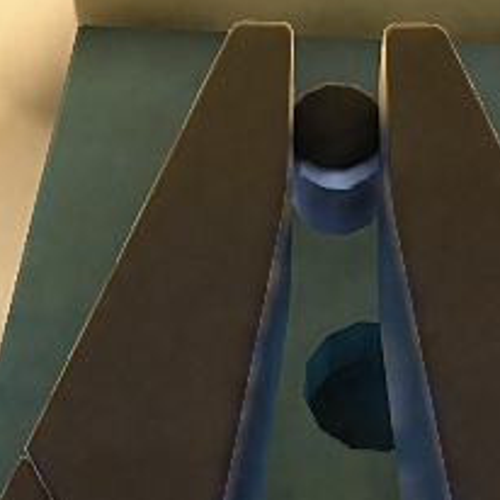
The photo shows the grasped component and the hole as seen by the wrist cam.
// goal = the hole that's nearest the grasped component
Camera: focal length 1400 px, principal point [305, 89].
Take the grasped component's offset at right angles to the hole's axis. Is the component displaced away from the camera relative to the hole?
Yes
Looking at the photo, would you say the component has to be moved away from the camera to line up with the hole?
No
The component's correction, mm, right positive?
3.1 mm
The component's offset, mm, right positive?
-3.1 mm
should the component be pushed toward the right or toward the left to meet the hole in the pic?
toward the right
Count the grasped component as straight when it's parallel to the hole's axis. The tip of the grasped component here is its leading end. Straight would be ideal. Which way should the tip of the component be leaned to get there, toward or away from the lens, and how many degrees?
Toward the lens, 12°
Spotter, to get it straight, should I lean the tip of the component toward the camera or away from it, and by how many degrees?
Toward the camera, 12°
